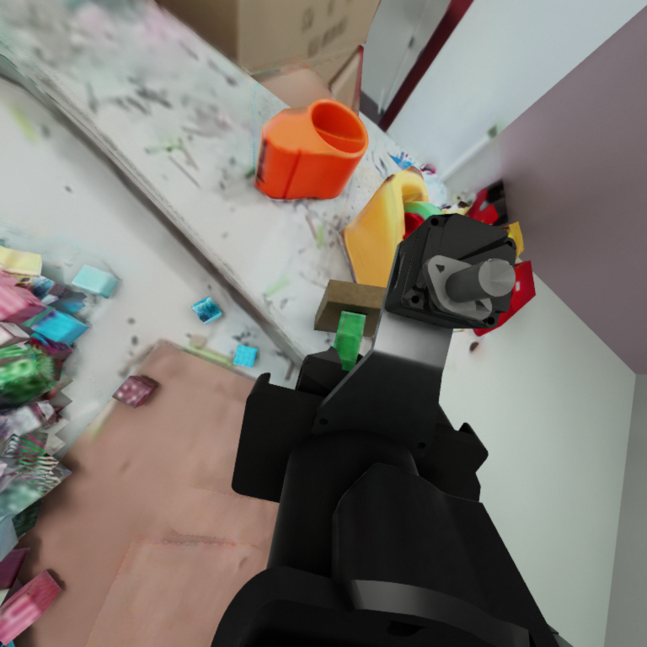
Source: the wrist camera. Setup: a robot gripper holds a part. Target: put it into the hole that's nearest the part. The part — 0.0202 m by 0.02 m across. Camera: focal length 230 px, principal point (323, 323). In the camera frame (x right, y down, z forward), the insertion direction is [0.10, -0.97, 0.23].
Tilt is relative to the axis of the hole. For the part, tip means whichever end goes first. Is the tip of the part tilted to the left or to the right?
The tip is tilted to the right.
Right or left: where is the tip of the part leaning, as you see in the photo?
right
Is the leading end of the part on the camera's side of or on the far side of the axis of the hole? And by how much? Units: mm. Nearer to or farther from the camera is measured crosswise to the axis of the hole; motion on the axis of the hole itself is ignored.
Can't tell exactly from this view: probably between 13.0 mm to the camera's side and 1.0 mm to the far side. I'd look again from closer, or from another side.
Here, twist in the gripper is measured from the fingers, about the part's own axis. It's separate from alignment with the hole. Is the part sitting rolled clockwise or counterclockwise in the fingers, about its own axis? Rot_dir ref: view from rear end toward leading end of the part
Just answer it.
counterclockwise
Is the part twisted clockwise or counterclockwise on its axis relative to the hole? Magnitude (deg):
16 degrees counterclockwise
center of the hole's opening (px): (353, 314)
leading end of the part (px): (354, 316)
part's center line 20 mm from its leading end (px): (349, 338)
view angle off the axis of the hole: 74 degrees
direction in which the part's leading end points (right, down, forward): [0.24, -0.94, 0.23]
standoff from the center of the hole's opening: 3.8 mm
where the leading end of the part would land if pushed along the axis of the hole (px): (354, 312)
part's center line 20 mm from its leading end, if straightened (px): (352, 339)
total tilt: 8 degrees
